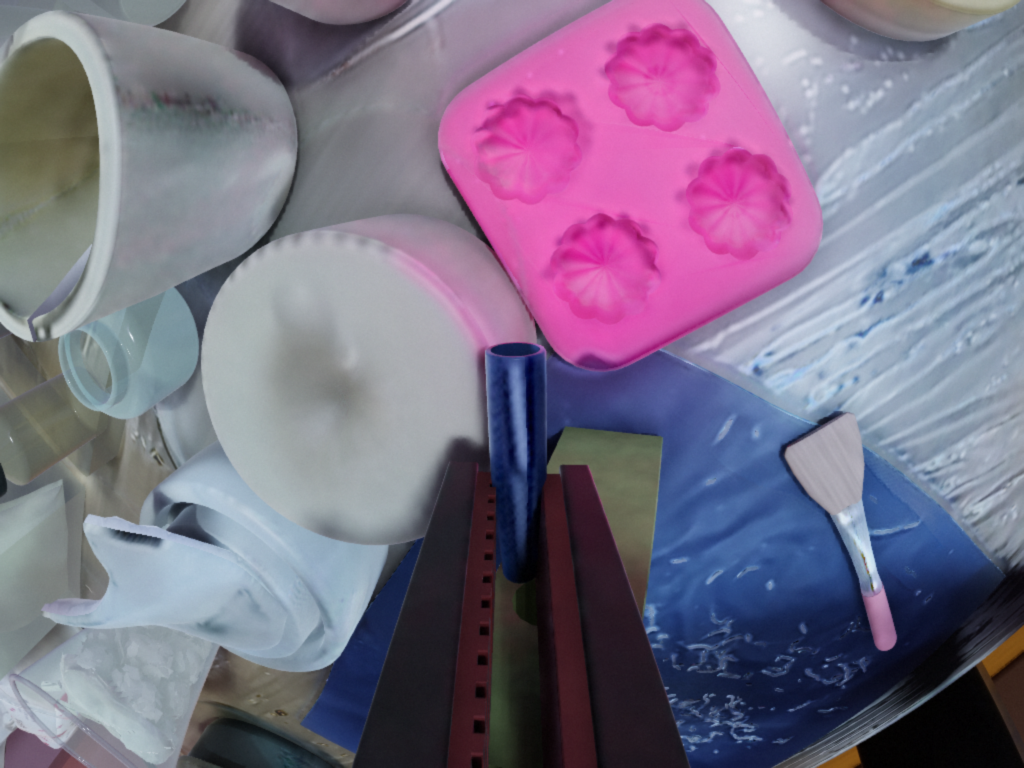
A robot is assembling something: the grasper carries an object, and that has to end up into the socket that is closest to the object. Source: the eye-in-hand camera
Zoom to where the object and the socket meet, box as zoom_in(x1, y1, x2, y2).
zoom_in(390, 380, 670, 660)
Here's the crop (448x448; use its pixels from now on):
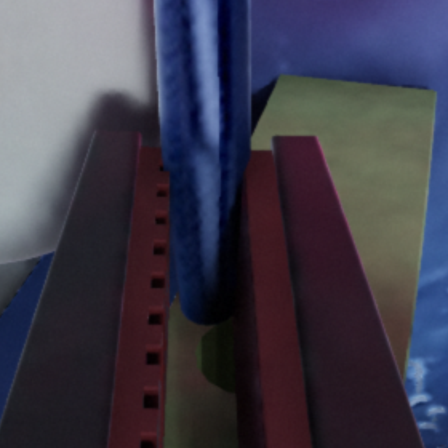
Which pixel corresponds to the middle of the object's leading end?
(209, 313)
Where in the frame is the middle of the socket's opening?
(252, 354)
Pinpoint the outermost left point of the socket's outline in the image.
(195, 353)
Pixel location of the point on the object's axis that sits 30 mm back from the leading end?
(203, 57)
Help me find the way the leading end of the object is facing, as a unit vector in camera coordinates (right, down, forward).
[0.03, 0.94, 0.33]
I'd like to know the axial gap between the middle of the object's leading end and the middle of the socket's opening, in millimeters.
8.7 mm
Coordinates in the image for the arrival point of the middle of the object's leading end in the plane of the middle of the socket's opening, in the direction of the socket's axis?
(210, 368)
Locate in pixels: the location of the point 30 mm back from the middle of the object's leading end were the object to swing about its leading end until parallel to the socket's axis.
(207, 64)
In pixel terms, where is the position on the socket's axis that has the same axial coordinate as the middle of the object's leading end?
(254, 299)
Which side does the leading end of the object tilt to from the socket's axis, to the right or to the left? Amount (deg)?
right, 1 degree
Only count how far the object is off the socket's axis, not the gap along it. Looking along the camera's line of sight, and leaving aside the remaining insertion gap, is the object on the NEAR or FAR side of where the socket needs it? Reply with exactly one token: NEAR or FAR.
NEAR
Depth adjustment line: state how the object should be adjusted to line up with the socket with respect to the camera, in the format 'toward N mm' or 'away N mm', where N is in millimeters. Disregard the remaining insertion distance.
away 2.3 mm
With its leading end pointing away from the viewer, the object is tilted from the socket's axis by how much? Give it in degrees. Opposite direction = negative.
-3
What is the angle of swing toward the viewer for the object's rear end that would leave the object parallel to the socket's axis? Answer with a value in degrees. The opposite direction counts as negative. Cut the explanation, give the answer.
+3
